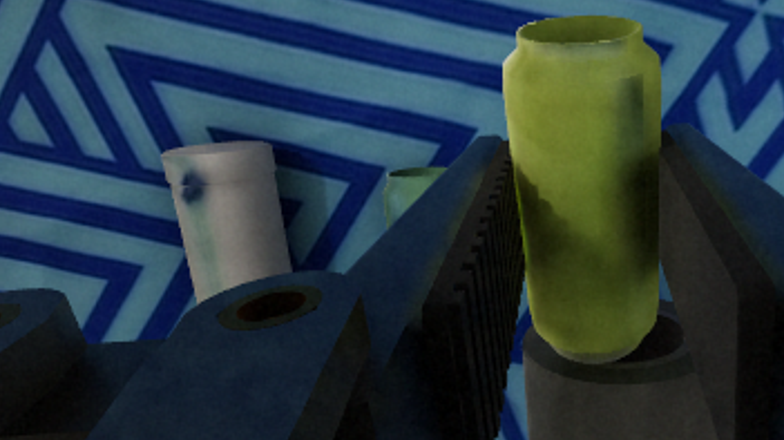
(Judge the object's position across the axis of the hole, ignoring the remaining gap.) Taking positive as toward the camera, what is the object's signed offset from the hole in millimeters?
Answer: +7 mm
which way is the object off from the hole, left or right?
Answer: left
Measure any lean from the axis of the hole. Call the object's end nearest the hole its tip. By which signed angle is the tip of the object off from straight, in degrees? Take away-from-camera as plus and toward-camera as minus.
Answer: +15°
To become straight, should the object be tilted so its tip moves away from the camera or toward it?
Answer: It should be tilted so its tip moves toward the camera.
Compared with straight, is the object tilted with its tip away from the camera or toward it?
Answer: It's tilted with its tip away from the camera.
